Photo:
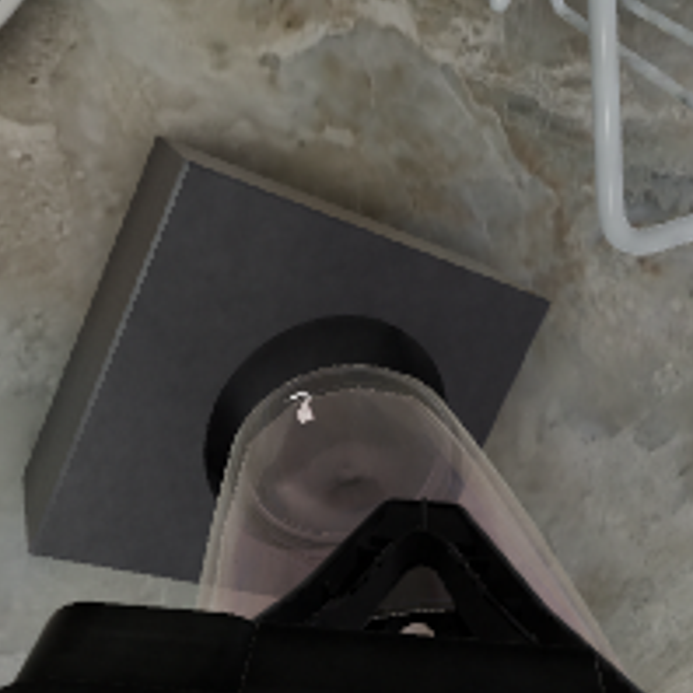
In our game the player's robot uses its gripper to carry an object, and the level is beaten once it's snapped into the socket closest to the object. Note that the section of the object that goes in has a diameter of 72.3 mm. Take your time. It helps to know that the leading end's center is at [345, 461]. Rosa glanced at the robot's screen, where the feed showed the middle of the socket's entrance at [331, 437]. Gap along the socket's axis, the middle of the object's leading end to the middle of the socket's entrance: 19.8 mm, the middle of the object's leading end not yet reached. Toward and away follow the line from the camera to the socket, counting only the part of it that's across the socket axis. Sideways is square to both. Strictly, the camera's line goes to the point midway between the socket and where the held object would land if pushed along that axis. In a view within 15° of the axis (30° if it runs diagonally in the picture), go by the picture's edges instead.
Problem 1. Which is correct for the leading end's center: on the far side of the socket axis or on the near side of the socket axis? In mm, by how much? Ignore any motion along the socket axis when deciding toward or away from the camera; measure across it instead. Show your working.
Leading end at [345, 461], socket at [331, 437]
Gap along the axis ≈ 19.8 mm
Pushed straight in, it lands at [321, 428]
Its miss has a component of 12.8 px to the near side
Scale that way ≈ 2.96 px/mm
Offset = 12.8 / 2.96 = 4.3 mm
So: 4.3 mm to the near side
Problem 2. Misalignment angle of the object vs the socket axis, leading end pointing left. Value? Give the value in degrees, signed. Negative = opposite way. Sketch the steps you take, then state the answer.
Leading end at [345, 461]
50 mm back along its center line: [375, 604]
If it were straight, that would be at [427, 569]
The difference has a component of 62.9 px left
At about 4.69 px/mm, that's 62.9 / 4.69 = 13.4 mm
Its rear end leans asin(13.4 / 50) = 16° that way, so its leading end points right
So: -16
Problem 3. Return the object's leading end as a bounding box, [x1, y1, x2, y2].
[230, 362, 458, 549]
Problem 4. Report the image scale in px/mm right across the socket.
3.5
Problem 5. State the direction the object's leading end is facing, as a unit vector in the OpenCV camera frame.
[-0.12, -0.44, 0.89]
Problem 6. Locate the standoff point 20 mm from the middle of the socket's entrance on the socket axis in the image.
[356, 470]
